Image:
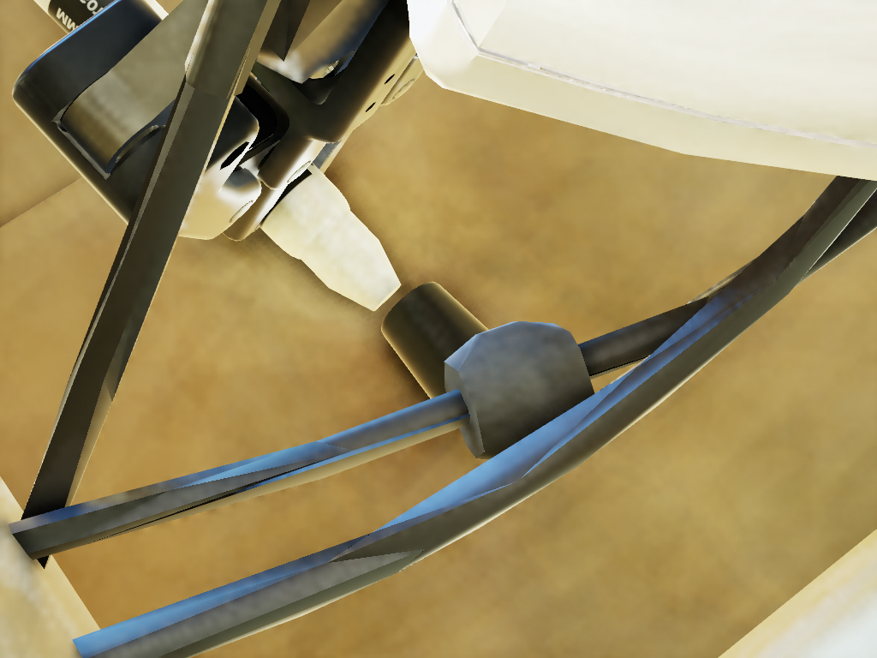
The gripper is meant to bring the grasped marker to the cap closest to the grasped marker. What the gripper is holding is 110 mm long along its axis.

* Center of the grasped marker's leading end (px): (387, 297)
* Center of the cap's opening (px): (410, 308)
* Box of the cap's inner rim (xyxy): [382, 283, 437, 333]
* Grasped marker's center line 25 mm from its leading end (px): (303, 212)
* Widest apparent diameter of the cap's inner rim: 72 px
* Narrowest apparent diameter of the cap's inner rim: 23 px
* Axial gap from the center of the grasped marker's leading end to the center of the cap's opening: 6.5 mm
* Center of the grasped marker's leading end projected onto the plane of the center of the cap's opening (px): (407, 319)
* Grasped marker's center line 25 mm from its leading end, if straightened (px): (313, 215)
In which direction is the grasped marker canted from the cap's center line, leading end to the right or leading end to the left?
Right
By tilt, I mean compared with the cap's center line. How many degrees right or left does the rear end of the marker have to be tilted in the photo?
2.5° right.
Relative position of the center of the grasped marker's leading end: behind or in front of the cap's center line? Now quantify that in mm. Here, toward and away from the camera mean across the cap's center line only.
4.1 mm behind
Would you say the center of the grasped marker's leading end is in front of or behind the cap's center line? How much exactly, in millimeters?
4.1 mm behind
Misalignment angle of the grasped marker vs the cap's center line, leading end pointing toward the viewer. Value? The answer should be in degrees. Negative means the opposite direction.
-14.6
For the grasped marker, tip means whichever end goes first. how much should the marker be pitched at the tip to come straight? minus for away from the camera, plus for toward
+14.6°
